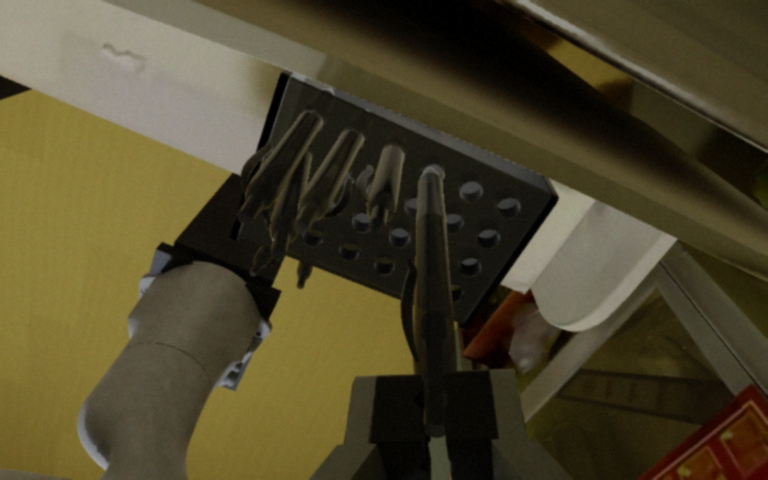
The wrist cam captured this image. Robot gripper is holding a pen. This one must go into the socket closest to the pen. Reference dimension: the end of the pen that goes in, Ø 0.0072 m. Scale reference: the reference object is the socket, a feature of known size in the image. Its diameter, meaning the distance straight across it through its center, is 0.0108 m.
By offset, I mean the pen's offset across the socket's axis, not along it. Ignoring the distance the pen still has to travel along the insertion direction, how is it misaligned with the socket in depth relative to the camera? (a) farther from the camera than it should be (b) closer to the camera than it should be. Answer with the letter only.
b
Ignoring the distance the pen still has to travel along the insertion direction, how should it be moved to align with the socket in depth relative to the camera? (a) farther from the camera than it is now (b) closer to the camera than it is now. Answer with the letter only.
a
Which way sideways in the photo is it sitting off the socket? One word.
left
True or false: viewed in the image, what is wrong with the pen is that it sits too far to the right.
False
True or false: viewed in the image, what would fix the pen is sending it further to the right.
True
